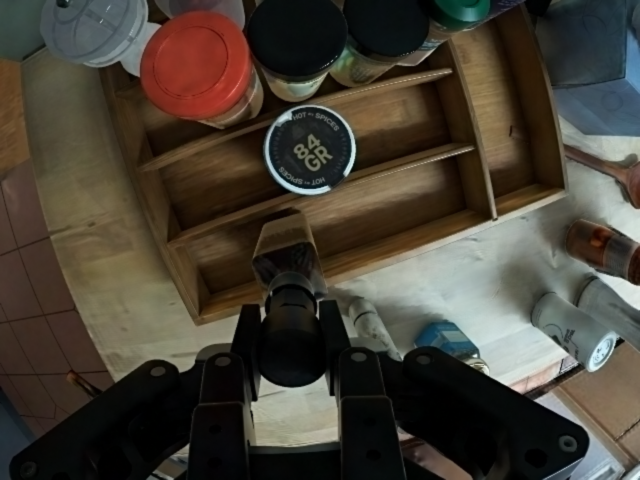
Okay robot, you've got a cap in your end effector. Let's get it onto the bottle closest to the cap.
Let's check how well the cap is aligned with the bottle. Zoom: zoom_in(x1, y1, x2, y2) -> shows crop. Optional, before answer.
zoom_in(220, 260, 330, 370)
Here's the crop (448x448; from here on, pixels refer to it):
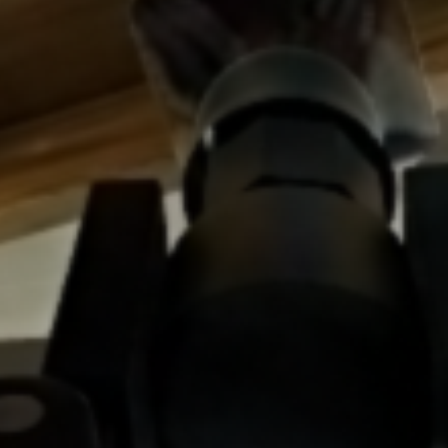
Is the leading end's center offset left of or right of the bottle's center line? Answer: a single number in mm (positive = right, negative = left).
-0.2
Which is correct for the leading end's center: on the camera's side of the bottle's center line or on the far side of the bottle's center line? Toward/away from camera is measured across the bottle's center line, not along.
Camera's side
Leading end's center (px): (290, 296)
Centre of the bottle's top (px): (291, 261)
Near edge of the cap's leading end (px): (286, 183)
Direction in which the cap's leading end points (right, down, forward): [-0.09, -0.27, 0.96]
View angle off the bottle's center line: 30.3°
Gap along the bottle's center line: 9.7 mm
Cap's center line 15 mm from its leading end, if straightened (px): (292, 381)
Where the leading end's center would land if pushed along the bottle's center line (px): (288, 249)
